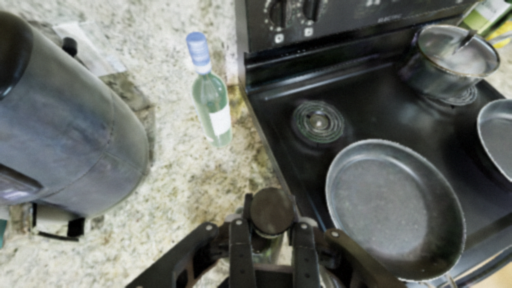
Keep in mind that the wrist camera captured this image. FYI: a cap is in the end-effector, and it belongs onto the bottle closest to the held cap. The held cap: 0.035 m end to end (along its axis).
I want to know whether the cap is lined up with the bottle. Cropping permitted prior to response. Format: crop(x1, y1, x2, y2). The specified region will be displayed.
crop(200, 160, 320, 280)
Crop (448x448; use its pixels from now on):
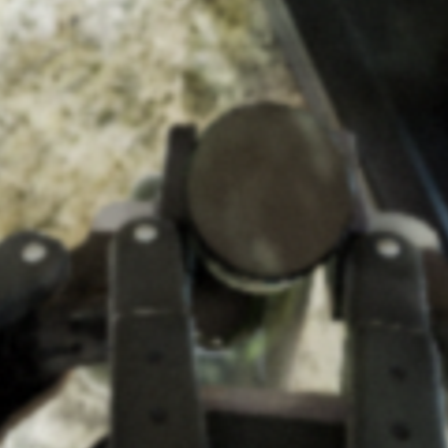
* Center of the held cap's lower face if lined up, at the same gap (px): (225, 288)
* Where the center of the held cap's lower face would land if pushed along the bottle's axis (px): (247, 227)
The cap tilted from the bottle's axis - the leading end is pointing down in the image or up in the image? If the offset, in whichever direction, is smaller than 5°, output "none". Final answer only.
none
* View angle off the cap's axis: 8°
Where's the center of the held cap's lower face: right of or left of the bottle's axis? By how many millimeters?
7.5 mm right
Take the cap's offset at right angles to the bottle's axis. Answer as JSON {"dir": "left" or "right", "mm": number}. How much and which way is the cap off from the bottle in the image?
{"dir": "right", "mm": 7.5}
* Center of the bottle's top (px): (218, 291)
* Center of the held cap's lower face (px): (259, 214)
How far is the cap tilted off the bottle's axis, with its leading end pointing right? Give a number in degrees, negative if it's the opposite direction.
3
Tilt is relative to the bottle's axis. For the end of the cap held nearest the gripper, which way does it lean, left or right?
left
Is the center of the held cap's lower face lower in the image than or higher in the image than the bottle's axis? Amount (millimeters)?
14.6 mm higher
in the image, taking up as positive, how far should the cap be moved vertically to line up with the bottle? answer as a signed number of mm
-14.6 mm
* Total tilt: 3°
